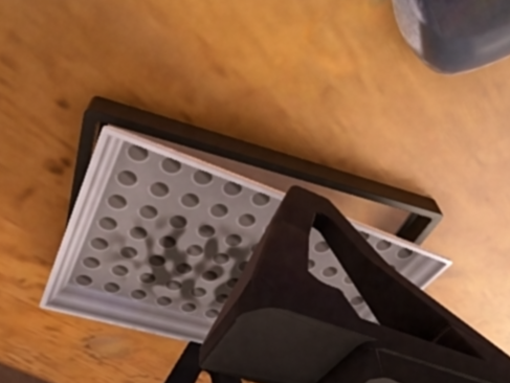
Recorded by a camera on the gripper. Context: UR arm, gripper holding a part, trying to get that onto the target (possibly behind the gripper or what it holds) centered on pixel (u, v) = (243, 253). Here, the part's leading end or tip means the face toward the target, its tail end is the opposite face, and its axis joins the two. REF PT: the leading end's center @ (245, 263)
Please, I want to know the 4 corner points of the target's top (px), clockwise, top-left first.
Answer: (83, 106), (447, 214), (340, 342), (54, 289)

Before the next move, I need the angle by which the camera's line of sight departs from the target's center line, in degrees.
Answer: 45 degrees

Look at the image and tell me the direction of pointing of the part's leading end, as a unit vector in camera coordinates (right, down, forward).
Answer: [-0.08, -0.65, 0.76]

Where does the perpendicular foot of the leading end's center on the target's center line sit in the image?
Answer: (244, 275)

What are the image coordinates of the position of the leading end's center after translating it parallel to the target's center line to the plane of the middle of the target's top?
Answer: (244, 242)

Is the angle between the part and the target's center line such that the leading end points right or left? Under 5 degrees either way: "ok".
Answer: ok

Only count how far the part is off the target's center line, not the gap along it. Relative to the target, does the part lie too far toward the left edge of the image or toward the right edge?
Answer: It lies too far toward the right edge.

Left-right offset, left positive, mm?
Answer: -0.7 mm

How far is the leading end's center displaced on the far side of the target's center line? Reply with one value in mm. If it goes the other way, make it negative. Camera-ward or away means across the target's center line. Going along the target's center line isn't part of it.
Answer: -6.5

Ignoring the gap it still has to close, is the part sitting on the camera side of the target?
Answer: Yes

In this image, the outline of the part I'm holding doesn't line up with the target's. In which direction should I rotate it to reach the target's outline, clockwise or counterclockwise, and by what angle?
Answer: Counterclockwise, 7°.

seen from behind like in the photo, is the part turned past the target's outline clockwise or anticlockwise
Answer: clockwise
